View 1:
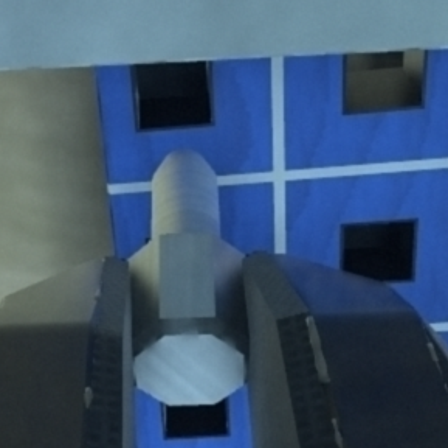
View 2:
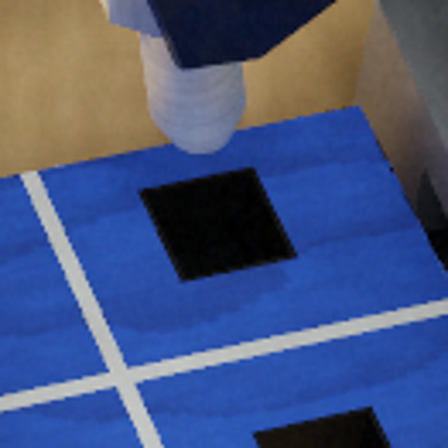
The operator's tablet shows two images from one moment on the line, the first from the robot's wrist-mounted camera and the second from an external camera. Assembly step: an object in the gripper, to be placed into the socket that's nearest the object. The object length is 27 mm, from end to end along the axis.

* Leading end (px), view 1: (184, 163)
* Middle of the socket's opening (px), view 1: (172, 93)
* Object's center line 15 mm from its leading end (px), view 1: (186, 270)
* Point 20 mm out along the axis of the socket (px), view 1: (178, 184)
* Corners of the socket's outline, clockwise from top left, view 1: (132, 61), (208, 54), (211, 123), (138, 129)
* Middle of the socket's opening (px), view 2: (217, 224)
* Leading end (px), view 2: (201, 132)
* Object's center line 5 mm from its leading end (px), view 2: (195, 83)
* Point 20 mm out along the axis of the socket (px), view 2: (254, 22)
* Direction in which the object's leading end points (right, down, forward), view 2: [0.07, 0.59, 0.80]
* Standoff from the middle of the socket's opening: 10.8 mm
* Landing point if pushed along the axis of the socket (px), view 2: (182, 239)
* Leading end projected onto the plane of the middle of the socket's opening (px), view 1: (180, 116)

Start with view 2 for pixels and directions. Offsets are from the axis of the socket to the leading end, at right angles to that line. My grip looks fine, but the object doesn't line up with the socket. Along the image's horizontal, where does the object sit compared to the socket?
To the left of it.

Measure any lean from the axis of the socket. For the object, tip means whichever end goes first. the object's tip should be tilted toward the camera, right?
yes

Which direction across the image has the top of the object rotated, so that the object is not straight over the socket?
Left

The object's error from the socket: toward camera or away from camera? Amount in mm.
Toward camera, 1.9 mm.

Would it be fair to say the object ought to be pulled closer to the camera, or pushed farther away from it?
pushed
